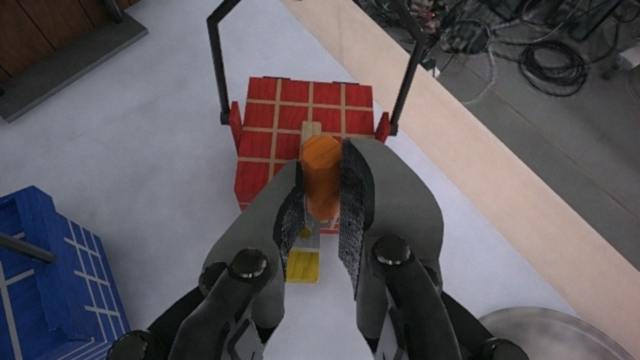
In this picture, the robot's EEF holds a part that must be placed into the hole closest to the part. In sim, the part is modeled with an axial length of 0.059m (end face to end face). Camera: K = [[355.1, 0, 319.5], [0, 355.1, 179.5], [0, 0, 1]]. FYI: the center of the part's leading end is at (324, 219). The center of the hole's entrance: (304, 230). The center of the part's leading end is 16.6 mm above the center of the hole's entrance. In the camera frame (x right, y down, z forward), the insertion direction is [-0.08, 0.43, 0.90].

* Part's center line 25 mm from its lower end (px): (323, 196)
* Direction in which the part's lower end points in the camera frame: [0.02, 0.47, 0.88]
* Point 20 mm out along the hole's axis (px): (306, 217)
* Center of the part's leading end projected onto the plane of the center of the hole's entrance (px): (321, 230)

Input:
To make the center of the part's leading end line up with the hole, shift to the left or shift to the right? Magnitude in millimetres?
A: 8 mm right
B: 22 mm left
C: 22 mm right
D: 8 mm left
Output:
D

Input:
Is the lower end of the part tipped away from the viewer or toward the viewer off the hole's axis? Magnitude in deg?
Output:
1° toward

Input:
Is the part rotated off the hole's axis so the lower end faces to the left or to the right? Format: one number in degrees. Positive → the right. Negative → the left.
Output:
6

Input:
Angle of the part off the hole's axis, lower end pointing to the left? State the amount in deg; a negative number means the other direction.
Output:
-6

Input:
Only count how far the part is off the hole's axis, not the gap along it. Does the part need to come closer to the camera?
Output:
Yes.
